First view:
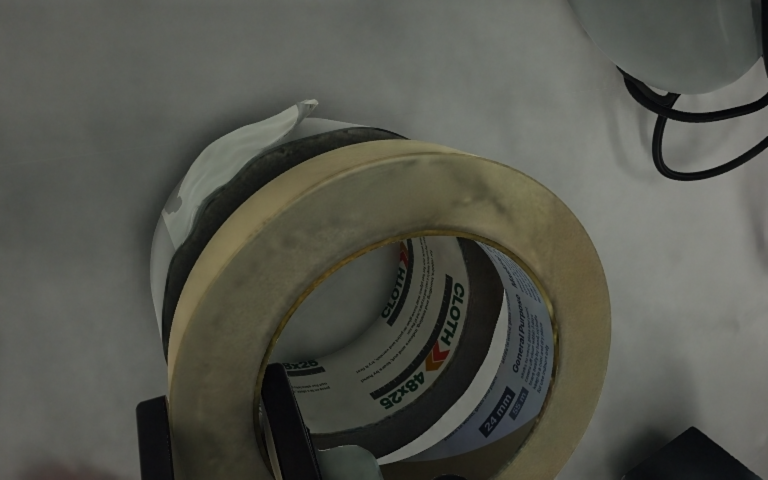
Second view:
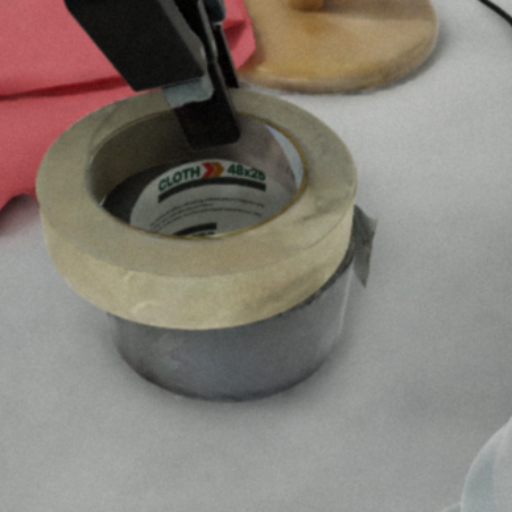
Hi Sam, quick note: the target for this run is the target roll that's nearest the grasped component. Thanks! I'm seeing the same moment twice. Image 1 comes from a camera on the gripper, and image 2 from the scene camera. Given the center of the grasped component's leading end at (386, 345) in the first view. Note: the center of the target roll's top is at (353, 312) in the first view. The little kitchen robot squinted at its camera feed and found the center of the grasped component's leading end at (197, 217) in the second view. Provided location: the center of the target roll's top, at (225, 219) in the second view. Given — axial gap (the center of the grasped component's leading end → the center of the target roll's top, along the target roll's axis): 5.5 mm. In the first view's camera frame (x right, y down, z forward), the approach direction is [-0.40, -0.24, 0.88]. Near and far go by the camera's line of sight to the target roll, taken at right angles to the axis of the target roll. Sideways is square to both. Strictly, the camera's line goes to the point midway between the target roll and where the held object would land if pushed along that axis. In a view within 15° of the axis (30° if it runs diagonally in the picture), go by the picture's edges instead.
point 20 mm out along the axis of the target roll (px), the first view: (382, 339)
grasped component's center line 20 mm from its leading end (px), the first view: (413, 379)
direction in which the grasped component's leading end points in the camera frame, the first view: [-0.35, -0.27, 0.90]
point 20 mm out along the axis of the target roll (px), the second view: (226, 181)
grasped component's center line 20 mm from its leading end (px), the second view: (196, 176)
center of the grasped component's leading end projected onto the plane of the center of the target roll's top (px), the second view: (197, 228)
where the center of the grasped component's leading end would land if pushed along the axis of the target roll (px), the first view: (378, 338)
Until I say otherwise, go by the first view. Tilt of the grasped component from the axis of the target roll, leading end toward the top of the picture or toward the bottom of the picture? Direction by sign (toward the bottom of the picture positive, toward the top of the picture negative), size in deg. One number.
-4
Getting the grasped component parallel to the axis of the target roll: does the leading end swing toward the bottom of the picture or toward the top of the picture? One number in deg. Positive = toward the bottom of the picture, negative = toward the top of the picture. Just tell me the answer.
4
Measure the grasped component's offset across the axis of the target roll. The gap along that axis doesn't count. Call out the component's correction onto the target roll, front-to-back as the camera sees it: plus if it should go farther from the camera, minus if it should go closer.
-12.0 mm
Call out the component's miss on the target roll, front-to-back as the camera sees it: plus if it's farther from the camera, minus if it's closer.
+12.0 mm
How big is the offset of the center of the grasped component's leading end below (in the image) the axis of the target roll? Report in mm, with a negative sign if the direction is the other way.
0.5
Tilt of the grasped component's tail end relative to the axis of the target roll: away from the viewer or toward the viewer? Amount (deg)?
toward, 1°
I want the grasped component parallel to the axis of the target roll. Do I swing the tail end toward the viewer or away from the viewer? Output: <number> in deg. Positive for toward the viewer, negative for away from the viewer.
-1
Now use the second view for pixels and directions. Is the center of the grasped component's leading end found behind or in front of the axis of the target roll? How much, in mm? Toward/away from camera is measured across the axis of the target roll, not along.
in front, 4.9 mm
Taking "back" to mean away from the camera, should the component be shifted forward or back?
back
